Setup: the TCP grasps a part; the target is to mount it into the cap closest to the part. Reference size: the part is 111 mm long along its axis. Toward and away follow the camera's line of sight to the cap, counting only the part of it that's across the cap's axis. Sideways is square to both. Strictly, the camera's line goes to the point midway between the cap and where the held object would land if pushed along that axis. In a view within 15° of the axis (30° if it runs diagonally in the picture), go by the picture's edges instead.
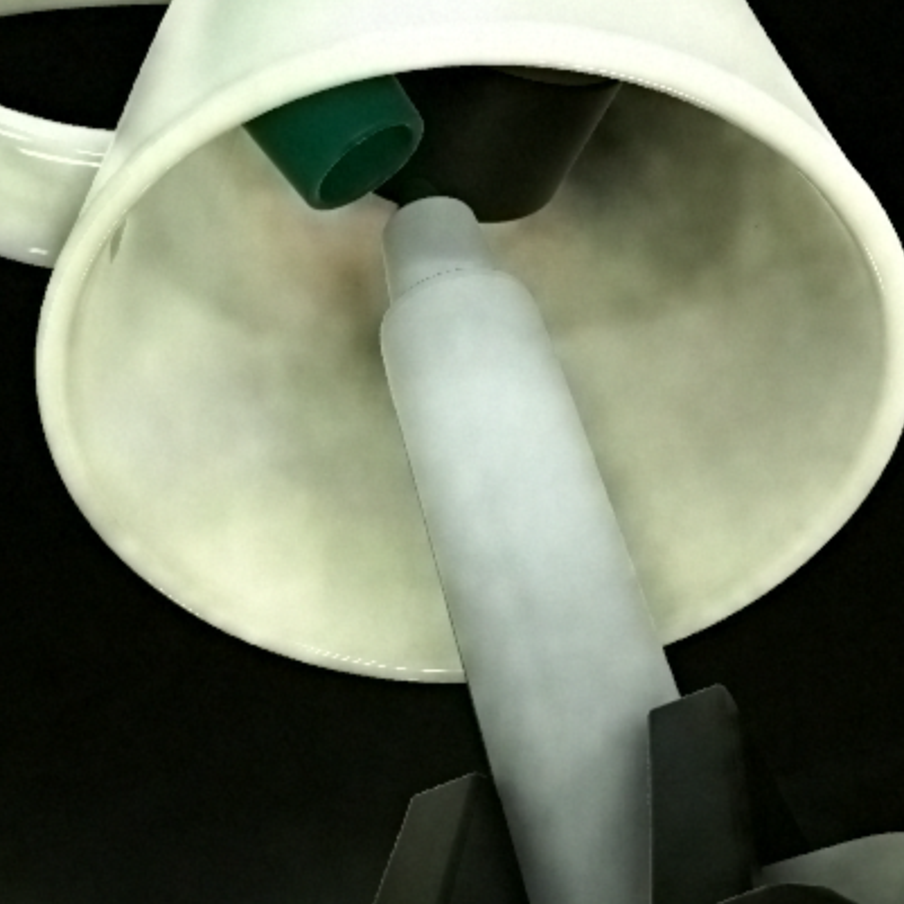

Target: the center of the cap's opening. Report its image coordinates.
[367, 165]

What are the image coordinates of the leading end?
[414, 186]

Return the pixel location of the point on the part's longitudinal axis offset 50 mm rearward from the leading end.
[525, 543]

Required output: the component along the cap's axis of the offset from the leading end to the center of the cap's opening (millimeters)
3.4 mm

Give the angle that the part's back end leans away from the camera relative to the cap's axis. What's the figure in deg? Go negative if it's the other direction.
-24.9

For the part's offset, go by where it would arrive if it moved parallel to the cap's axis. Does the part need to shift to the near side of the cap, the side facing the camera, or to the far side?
near

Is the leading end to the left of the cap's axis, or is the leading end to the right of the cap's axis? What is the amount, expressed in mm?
right, 3.0 mm

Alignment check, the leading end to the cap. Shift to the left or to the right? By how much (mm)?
left, 3.0 mm

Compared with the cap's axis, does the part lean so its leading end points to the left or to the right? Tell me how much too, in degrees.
right, 13.1°

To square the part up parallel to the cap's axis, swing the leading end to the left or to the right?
left
